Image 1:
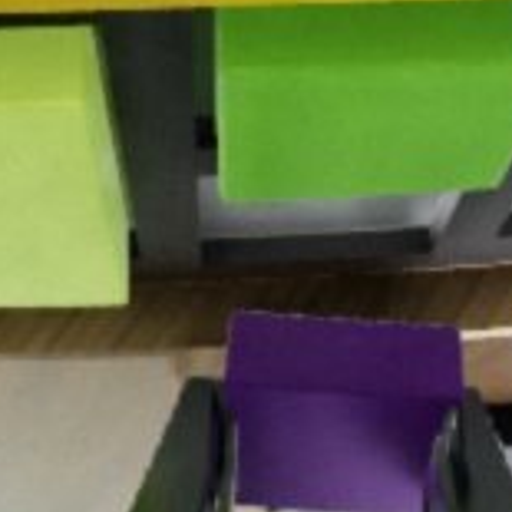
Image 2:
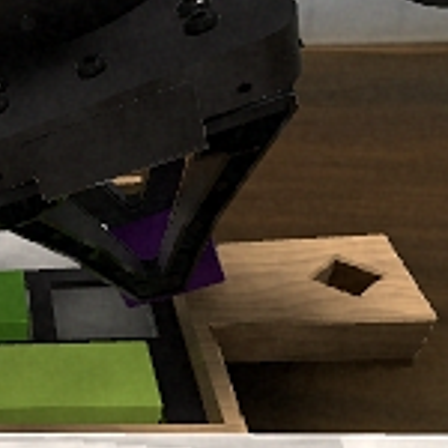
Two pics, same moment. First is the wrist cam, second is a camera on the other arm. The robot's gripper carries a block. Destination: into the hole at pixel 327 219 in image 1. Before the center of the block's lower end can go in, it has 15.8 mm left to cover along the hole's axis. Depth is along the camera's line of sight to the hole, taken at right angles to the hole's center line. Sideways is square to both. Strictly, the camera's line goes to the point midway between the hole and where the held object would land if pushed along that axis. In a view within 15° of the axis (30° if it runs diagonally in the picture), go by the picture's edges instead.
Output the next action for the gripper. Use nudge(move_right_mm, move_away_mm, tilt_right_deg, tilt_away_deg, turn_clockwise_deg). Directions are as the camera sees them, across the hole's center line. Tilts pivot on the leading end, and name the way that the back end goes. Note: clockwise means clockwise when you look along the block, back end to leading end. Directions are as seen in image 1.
nudge(0.6, -17.7, 5, 25, -1)
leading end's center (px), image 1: x=336, y=384
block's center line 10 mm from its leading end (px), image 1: x=333, y=450
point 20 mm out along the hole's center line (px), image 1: x=341, y=387
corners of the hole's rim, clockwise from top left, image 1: x=196, y=176, x=477, y=162, x=433, y=252, x=200, y=265
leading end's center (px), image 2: x=167, y=264
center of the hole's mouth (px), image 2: x=101, y=307
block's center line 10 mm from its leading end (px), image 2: x=159, y=244
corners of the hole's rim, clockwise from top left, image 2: x=49, y=281, x=143, y=276, x=159, y=336, x=57, y=339
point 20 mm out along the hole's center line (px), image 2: x=108, y=259
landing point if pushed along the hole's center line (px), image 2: x=159, y=302
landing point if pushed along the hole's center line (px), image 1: x=326, y=266
